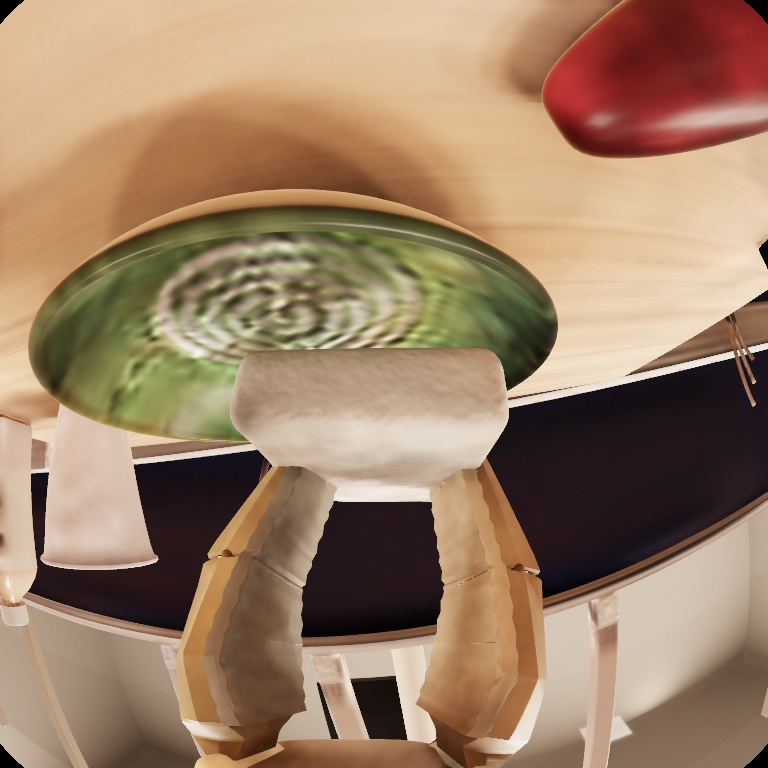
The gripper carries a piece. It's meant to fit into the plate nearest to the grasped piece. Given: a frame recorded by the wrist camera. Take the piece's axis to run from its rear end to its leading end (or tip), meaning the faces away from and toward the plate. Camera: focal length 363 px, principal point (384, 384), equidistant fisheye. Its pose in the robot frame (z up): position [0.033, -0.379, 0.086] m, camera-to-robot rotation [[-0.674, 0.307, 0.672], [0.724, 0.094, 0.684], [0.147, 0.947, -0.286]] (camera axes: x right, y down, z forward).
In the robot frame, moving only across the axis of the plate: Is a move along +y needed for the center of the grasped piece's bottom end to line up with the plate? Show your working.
Move right ≈ -29.3 mm, along [-0.59, 0.81, 0.00]
Move farther from the camera ≈ 13.3 mm, along [0.81, 0.59, 0.00]
y: -29.3 × 0.81 + 13.3 × 0.59 = -15.9 mm
Final answer: no
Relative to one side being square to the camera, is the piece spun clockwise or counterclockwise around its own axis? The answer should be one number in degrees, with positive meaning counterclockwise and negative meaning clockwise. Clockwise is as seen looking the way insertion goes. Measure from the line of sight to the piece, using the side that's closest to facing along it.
3
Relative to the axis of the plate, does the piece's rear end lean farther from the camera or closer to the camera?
closer
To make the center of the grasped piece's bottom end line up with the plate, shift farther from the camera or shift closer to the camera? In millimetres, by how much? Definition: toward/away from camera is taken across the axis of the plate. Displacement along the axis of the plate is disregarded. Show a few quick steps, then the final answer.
Leading end at (373, 422), plate at (293, 398)
Gap along the axis ≈ 15.8 mm
Pushed straight in, it lands at (367, 380)
Its miss has a component of 10.0 px closer to the camera
Scale that way ≈ 0.75 px/mm
Offset = 10.0 / 0.75 = 13.3 mm
Final answer: farther, 13.3 mm
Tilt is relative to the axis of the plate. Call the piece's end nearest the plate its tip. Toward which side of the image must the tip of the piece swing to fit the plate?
Left
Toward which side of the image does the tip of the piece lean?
Right
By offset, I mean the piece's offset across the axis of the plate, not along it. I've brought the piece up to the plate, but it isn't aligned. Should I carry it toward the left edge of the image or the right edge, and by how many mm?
The left edge, 29.3 mm
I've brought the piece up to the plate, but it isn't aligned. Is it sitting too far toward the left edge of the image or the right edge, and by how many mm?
The right edge, 29.3 mm
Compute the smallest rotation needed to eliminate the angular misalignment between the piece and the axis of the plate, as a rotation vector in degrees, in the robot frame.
[-13, 2, 0]
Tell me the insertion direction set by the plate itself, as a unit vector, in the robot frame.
[0.00, 0.00, -1.00]
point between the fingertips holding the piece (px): (376, 439)
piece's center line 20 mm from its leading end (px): (373, 476)
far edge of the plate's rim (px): (312, 437)
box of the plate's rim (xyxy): [39, 232, 540, 441]
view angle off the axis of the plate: 74°
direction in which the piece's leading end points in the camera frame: [0.00, -0.89, 0.45]
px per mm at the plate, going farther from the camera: 0.7
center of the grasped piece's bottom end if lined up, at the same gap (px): (297, 437)
